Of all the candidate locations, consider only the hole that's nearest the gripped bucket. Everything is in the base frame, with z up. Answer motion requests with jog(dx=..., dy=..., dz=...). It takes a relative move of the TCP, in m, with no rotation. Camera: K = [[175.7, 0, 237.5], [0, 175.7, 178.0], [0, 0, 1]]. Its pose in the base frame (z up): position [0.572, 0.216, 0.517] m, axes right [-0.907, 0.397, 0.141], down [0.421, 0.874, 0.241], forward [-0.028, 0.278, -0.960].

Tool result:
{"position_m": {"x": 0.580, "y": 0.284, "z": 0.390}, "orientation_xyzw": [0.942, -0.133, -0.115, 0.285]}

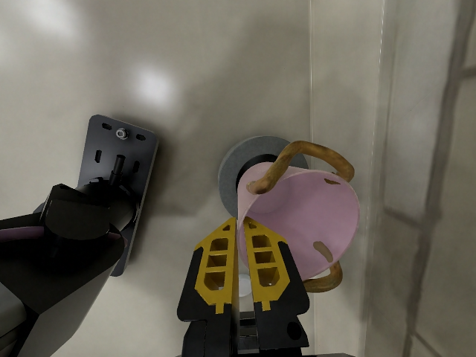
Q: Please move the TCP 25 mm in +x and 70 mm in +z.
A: jog(dx=0.025, dy=0.000, dz=0.070)
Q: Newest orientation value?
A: [0.942, -0.133, -0.115, 0.285]
